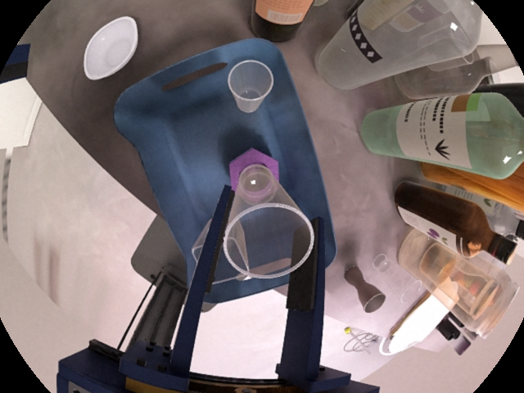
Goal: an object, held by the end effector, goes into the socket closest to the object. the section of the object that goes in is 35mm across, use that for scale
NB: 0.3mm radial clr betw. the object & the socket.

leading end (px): [256, 181]
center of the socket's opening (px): [254, 176]
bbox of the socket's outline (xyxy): [238, 160, 270, 191]
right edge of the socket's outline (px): [270, 176]
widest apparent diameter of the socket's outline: 32 px
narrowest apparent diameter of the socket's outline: 31 px
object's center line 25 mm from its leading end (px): [258, 190]
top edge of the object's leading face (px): [256, 164]
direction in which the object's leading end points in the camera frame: [-0.09, -0.37, 0.92]
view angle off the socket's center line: 9.2°
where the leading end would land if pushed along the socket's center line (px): [254, 176]
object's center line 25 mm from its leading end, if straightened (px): [258, 186]
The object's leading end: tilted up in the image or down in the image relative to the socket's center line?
up
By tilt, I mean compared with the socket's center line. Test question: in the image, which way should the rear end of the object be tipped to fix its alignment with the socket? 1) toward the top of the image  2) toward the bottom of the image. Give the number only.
1
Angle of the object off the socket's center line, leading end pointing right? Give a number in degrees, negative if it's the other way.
-0.2
